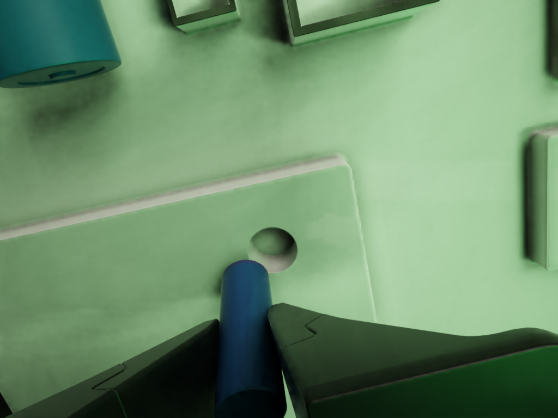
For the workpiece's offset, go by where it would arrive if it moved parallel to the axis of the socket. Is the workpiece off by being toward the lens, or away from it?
Away from the lens, 10.5 mm.
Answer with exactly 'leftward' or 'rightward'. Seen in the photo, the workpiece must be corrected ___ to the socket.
rightward
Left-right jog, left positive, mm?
-8.1 mm
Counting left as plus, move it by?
-8.1 mm
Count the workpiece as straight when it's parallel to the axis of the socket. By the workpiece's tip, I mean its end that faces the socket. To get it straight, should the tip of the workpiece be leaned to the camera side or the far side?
Lean it 6° to the far side.
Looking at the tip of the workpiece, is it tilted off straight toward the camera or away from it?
Toward
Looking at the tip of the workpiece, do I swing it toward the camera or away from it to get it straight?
Away
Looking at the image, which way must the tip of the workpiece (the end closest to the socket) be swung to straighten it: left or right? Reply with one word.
right
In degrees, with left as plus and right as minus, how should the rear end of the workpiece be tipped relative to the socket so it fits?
+7°
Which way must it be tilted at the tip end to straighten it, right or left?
right
